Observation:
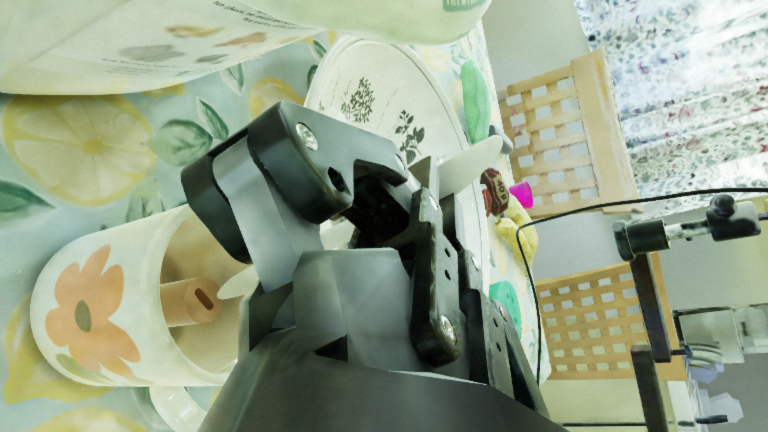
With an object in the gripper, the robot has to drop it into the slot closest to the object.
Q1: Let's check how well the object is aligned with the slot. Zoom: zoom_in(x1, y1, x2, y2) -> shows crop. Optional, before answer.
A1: zoom_in(160, 240, 260, 340)
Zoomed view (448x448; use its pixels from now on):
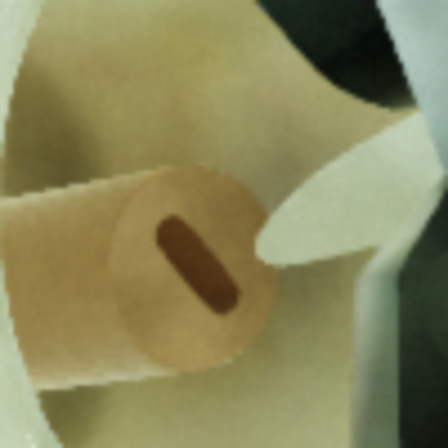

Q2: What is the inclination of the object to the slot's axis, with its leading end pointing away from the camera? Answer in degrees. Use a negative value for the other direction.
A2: -4

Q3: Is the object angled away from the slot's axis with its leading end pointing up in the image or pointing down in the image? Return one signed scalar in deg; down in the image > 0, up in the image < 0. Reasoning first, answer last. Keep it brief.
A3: Leading end at (260, 254)
20 mm back along its center line: (384, 189)
If it were straight, that would be at (384, 233)
The difference has a component of 43.5 px up in the image
At about 9.35 px/mm, that's 43.5 / 9.35 = 4.7 mm
Its rear end leans asin(4.7 / 20) = 14° that way, so its leading end points down in the image
So: 14

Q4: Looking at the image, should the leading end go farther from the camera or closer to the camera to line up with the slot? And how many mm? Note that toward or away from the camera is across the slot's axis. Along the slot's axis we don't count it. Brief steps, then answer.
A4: Leading end at (260, 254), slot at (198, 265)
Gap along the axis ≈ 10.2 mm
Pushed straight in, it lands at (200, 263)
Its miss has a component of 2.9 px farther from the camera
Scale that way ≈ 7.44 px/mm
Offset = 2.9 / 7.44 = 0.4 mm
So: 0.4 mm closer
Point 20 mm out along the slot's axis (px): (317, 246)
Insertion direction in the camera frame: [-0.84, 0.19, 0.51]
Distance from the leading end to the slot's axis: 0.4 mm
